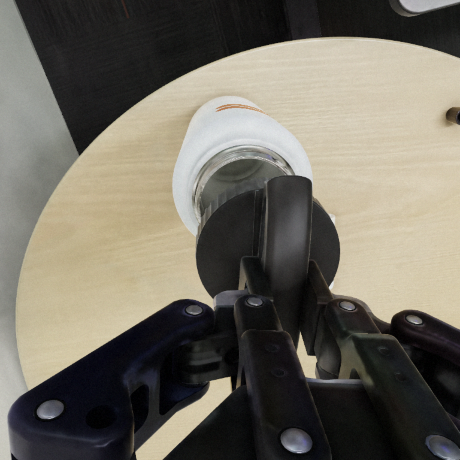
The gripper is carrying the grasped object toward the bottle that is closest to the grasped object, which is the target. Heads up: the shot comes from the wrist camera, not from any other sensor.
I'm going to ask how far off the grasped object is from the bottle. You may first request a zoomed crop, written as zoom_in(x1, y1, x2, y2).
zoom_in(150, 70, 390, 310)
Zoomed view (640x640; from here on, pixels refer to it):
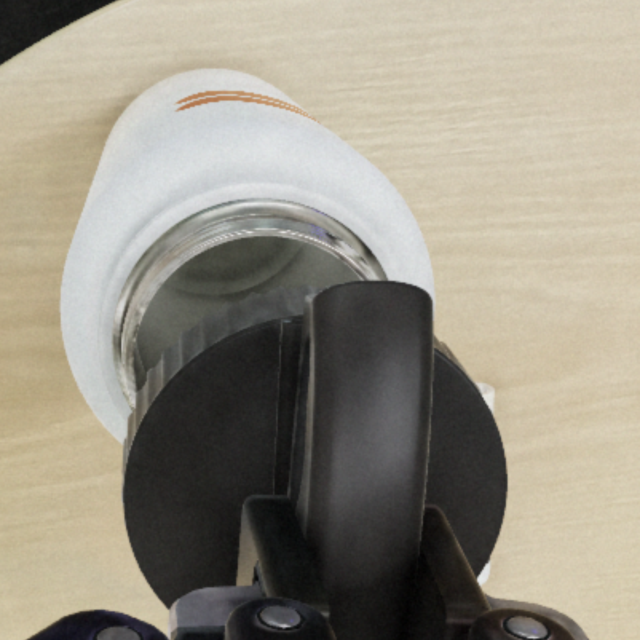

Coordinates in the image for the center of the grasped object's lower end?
[303, 458]

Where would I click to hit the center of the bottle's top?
[262, 364]

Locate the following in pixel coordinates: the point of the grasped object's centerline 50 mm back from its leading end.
[340, 580]

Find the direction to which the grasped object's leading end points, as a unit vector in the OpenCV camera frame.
[-0.04, -0.34, 0.94]

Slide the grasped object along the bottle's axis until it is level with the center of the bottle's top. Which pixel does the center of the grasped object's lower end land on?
[288, 413]

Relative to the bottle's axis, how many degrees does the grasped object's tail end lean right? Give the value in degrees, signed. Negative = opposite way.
0

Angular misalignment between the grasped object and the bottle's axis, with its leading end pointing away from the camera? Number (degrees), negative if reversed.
1

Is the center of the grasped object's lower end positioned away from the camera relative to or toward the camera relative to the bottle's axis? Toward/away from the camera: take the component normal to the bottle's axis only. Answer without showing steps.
away

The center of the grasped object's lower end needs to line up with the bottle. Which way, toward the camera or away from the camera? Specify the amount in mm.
toward, 12.3 mm
